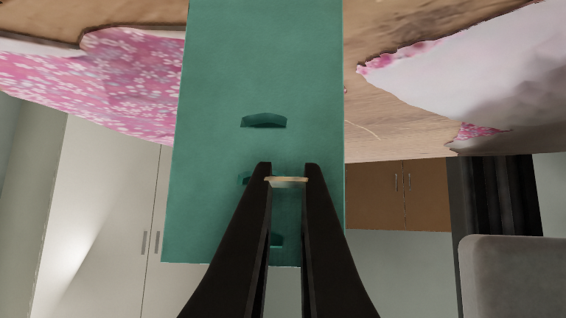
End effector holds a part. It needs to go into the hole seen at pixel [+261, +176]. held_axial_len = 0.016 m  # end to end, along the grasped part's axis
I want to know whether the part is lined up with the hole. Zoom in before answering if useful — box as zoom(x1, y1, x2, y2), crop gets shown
zoom(200, 90, 380, 270)
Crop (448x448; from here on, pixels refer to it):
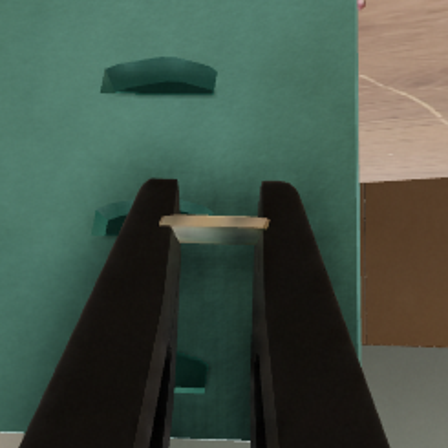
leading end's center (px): (215, 238)
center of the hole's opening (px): (152, 216)
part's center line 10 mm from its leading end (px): (214, 228)
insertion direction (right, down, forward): [0.02, 0.21, 0.98]
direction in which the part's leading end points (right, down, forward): [0.02, 0.19, 0.98]
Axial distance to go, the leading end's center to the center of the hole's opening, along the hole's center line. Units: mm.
Can't tell exactly from nearly end-on: roughly 3 to 14 mm. A look from the side would help.
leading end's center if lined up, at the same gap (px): (144, 202)
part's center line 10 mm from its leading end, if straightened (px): (213, 225)
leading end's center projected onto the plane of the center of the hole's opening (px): (216, 249)
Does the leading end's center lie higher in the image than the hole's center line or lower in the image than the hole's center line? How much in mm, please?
lower, 4.0 mm
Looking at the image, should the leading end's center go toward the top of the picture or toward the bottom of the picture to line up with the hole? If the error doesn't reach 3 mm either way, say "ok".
up
